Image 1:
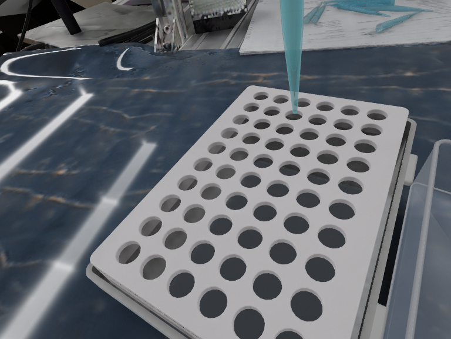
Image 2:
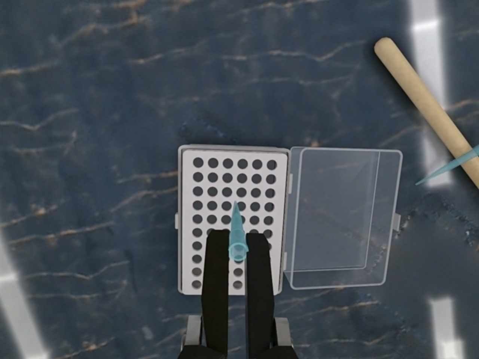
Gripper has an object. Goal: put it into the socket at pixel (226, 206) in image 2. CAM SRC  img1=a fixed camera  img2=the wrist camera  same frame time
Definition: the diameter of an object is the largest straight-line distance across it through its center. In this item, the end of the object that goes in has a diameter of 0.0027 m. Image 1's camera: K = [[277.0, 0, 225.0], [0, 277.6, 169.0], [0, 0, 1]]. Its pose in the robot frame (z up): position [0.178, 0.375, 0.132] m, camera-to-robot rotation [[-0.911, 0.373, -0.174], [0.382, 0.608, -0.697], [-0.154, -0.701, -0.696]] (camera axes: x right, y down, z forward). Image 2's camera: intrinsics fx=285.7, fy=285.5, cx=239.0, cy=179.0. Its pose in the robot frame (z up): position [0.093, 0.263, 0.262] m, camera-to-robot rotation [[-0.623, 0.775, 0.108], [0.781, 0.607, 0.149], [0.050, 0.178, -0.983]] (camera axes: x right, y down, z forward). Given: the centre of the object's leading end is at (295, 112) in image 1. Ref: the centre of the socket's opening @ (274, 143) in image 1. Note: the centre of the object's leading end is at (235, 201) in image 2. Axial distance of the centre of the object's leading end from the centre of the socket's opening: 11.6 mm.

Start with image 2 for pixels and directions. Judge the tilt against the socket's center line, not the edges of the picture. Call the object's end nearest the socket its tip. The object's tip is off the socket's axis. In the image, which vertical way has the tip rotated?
Up
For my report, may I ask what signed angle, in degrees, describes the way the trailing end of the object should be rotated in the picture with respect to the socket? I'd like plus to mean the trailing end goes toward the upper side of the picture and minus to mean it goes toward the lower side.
+5°
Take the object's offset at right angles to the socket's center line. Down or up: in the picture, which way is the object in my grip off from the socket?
up
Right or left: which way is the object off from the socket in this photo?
It's off to the right.
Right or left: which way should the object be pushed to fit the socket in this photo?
It should be pushed to the left.
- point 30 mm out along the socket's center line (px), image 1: (271, 73)
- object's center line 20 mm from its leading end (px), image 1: (293, 63)
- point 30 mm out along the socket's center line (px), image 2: (226, 219)
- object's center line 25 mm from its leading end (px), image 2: (236, 215)
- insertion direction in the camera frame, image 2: [-0.05, -0.18, 0.98]
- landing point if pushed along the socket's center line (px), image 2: (234, 197)
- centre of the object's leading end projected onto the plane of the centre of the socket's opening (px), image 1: (294, 136)
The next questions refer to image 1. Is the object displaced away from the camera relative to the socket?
Yes
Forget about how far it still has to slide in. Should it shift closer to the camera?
Yes
